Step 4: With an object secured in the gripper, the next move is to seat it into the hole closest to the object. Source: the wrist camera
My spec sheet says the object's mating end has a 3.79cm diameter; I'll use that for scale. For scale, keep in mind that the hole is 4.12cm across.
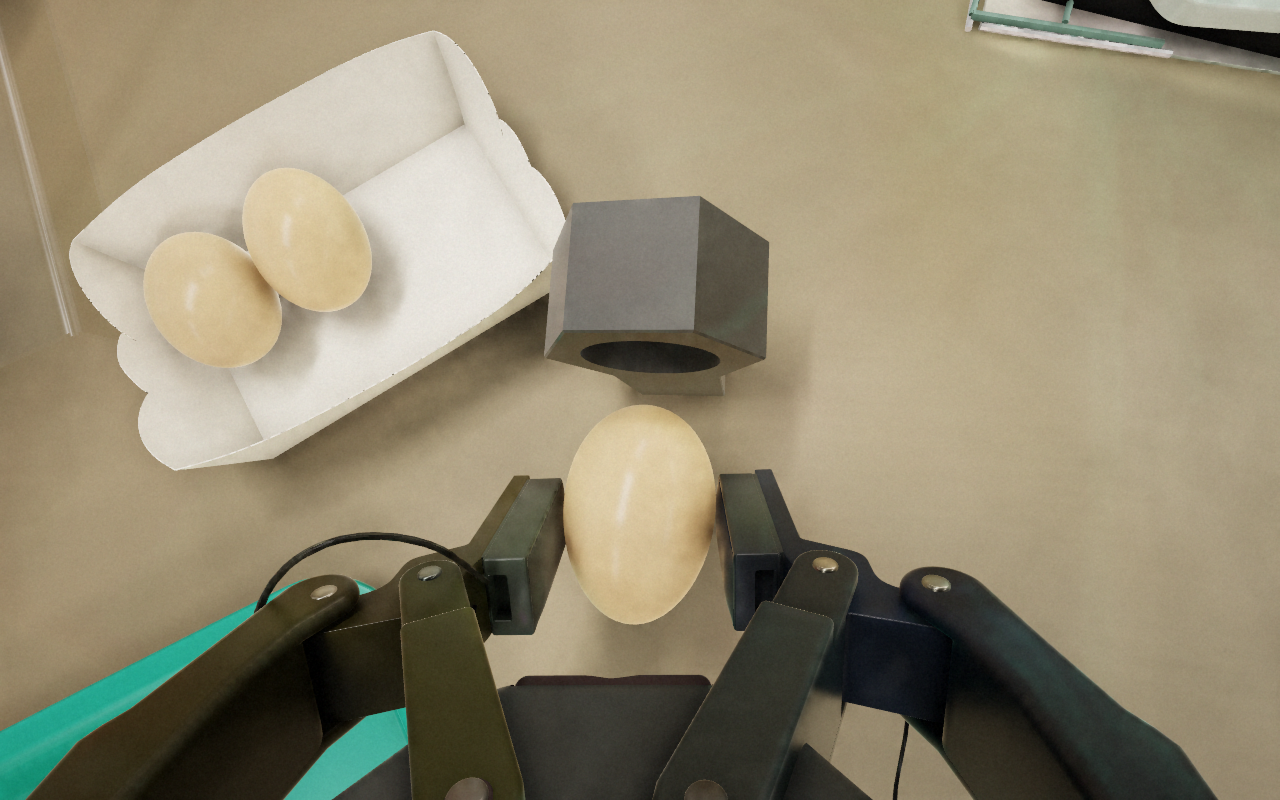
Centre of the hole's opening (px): (650, 359)
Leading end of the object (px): (647, 406)
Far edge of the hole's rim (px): (649, 372)
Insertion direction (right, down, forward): [0.06, -0.99, 0.15]
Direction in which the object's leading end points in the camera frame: [0.08, -0.96, 0.26]
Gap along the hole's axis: 14 mm
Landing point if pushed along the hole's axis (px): (650, 359)

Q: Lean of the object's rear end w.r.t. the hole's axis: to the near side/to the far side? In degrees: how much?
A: 6.5° to the near side

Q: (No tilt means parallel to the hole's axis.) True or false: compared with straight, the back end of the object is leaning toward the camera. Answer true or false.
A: true

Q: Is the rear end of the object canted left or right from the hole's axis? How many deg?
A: 1.2° left

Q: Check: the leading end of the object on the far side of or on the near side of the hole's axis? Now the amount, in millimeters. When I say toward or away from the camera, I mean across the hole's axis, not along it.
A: 0 mm
